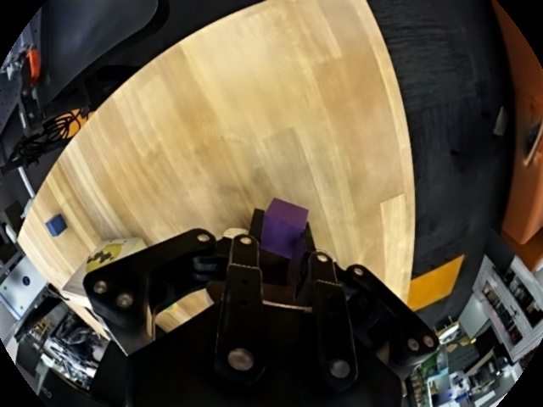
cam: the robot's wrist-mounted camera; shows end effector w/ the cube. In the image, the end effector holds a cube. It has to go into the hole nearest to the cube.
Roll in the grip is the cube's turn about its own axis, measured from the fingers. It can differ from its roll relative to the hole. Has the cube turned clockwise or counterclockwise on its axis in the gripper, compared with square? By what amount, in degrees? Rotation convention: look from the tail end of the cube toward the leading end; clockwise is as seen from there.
Clockwise, 12°
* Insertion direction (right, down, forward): [-0.13, 0.87, 0.48]

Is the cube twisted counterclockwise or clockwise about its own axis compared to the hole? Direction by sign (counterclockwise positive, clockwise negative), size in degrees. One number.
-13
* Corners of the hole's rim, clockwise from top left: (253, 253), (290, 257), (291, 286), (248, 281)
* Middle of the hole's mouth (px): (271, 268)
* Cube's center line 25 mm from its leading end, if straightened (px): (283, 211)
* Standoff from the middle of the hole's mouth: 14.0 mm

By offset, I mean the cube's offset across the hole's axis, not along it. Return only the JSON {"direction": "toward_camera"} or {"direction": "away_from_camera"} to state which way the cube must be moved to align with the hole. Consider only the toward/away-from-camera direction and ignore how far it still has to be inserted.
{"direction": "toward_camera"}

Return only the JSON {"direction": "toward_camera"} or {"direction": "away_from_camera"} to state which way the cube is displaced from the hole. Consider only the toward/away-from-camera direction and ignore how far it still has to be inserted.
{"direction": "away_from_camera"}
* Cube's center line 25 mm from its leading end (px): (288, 212)
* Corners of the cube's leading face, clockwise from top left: (265, 226), (297, 238), (291, 260), (254, 246)
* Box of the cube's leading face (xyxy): [254, 226, 297, 260]
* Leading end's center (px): (277, 241)

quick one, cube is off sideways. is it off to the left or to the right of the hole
to the right

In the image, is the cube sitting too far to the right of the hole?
Yes
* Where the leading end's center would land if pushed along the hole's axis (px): (274, 256)
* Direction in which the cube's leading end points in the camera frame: [-0.25, 0.84, 0.48]
